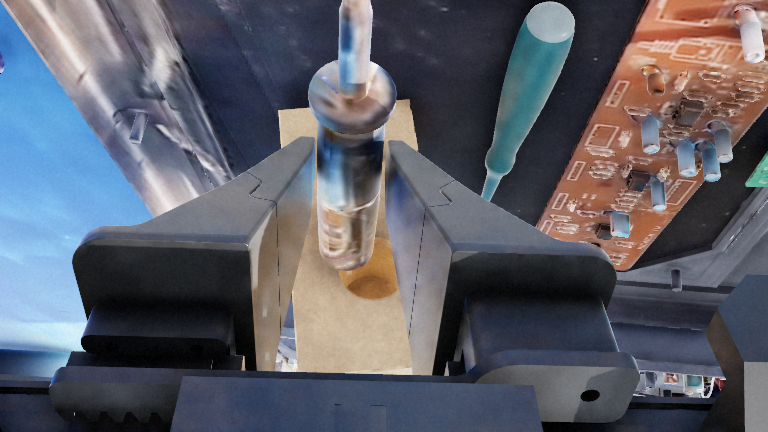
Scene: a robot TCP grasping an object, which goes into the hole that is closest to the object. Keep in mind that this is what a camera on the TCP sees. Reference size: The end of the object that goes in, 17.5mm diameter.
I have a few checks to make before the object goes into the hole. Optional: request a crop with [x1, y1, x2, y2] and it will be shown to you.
[240, 140, 470, 370]
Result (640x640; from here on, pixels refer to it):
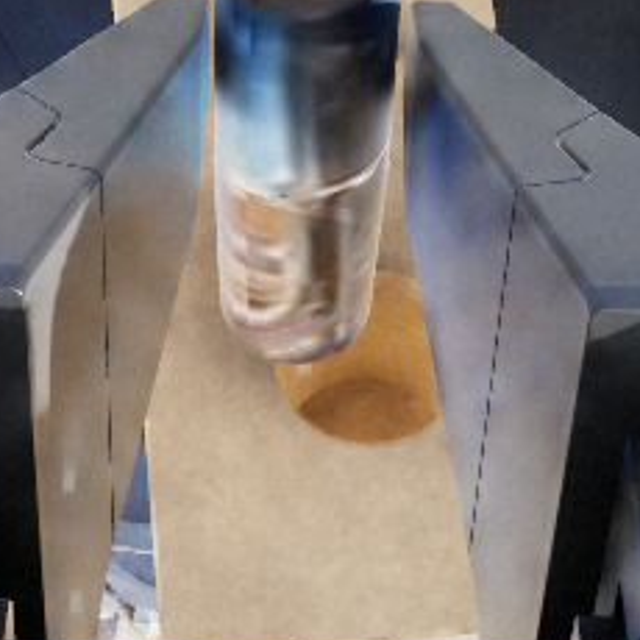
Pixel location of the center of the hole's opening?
x=369, y=354
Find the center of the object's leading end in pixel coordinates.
x=295, y=300
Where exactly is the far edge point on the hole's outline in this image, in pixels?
x=368, y=268
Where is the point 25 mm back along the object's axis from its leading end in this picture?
x=300, y=196
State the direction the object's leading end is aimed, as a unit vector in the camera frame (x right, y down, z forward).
[-0.06, 0.47, 0.88]
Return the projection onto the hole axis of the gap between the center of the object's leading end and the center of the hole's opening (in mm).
1.6
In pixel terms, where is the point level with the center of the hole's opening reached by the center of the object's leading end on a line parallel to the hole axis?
x=296, y=306
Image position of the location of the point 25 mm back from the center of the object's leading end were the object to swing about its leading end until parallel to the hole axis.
x=292, y=198
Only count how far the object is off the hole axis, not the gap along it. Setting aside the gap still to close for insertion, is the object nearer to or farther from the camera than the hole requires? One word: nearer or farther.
farther
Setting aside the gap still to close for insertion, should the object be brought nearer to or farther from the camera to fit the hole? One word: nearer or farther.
nearer
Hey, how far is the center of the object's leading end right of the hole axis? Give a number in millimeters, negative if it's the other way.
-8.4
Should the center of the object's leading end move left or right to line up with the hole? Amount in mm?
8.4 mm right
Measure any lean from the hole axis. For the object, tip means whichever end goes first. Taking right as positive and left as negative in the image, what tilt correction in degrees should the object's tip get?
2°
